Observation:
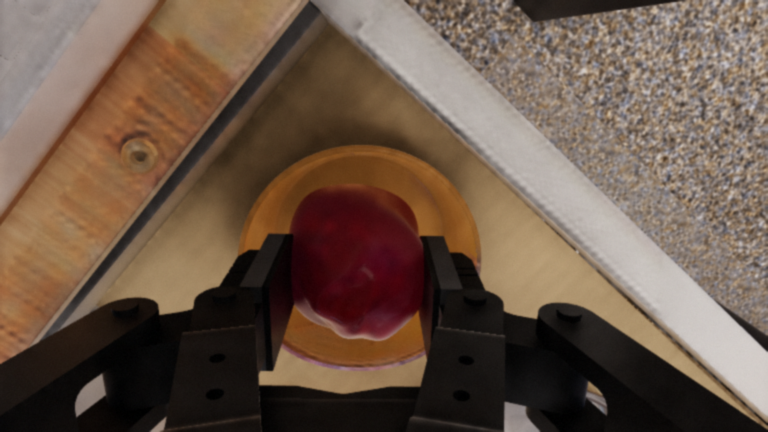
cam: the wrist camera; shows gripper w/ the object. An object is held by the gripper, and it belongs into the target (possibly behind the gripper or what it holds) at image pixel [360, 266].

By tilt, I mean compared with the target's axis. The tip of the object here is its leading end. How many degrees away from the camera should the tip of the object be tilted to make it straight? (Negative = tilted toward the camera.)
5.5°

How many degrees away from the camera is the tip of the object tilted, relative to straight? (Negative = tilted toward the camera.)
-5.5°

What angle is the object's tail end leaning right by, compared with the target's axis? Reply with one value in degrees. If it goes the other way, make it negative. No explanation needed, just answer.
5.1

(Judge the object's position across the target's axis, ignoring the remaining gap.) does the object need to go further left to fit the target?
no

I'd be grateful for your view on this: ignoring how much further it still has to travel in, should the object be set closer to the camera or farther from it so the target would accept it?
farther

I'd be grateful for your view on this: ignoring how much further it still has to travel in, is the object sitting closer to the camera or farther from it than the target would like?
closer

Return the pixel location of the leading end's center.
(352, 240)

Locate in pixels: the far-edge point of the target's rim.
(365, 367)

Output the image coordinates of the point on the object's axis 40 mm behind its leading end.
(369, 306)

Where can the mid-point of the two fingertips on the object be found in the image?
(356, 273)

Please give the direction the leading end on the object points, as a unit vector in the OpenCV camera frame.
[-0.16, -0.38, 0.91]

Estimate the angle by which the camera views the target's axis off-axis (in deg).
22.5 deg

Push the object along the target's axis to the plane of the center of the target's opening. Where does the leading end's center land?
(352, 234)
